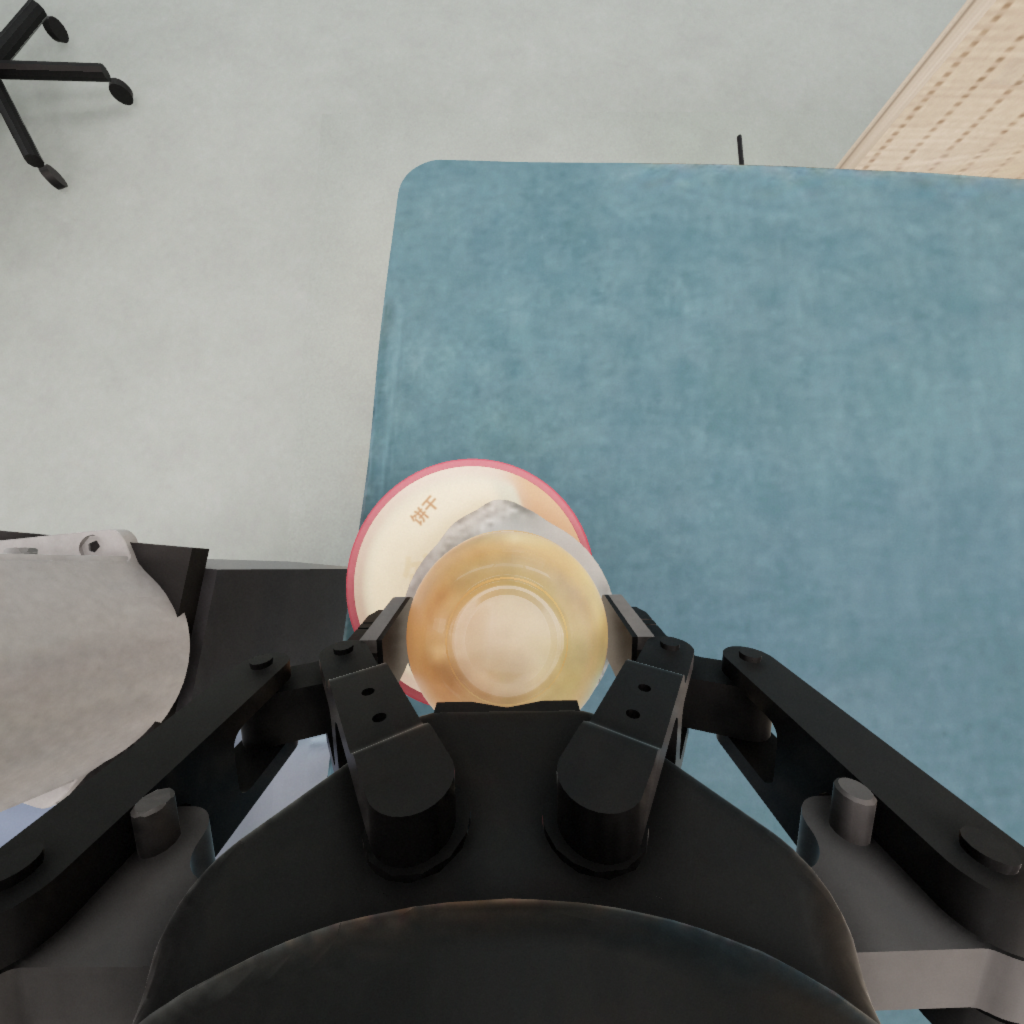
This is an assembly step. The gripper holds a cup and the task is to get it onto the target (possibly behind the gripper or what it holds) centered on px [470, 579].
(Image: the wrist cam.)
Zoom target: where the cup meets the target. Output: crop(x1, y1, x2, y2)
crop(170, 350, 800, 980)
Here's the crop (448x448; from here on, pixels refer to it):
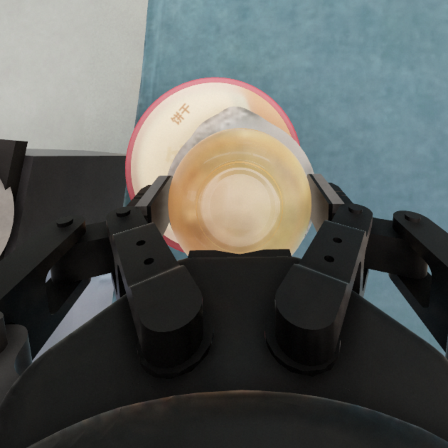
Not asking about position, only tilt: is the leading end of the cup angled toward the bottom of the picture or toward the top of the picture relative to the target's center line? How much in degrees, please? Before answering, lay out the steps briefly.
Leading end at [239, 184]
50 mm back along its center line: [238, 192]
If it were straight, that would be at [238, 197]
The difference has a component of 5.1 px toward the top of the picture
At about 2.44 px/mm, that's 5.1 / 2.44 = 2.1 mm
Its rear end leans asin(2.1 / 50) = 2° that way, so its leading end points toward the bottom of the picture
Answer: down, 2°
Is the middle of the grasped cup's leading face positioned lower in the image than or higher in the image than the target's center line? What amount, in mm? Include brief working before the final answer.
Leading end at [239, 184], target at [213, 162]
Gap along the axis ≈ 14.8 mm
Pushed straight on, it lands at [239, 182]
Its miss has a component of 19.3 px toward the bottom of the picture
Scale that way ≈ 1.53 px/mm
Offset = 19.3 / 1.53 = 12.6 mm
Answer: lower, 12.6 mm
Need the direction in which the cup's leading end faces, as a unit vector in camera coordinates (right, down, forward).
[0.00, 0.19, 0.98]
